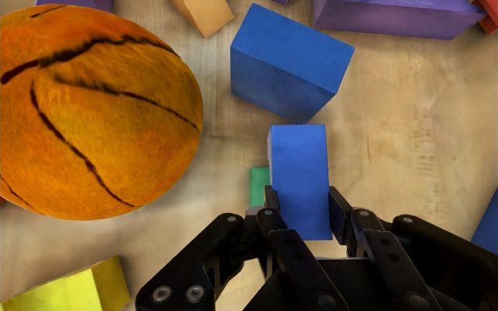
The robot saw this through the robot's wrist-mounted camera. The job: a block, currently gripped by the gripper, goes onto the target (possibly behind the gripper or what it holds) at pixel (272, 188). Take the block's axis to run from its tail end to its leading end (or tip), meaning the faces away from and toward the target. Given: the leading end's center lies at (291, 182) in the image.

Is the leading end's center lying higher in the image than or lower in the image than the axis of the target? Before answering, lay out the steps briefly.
Leading end at (291, 182), target at (272, 188)
Gap along the axis ≈ 4.6 mm
Pushed straight on, it lands at (289, 183)
Its miss has a component of 5.4 px up in the image
Scale that way ≈ 1.23 px/mm
Offset = 5.4 / 1.23 = 4.4 mm
=> higher
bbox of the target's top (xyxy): [265, 166, 280, 210]
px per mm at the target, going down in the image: 1.2
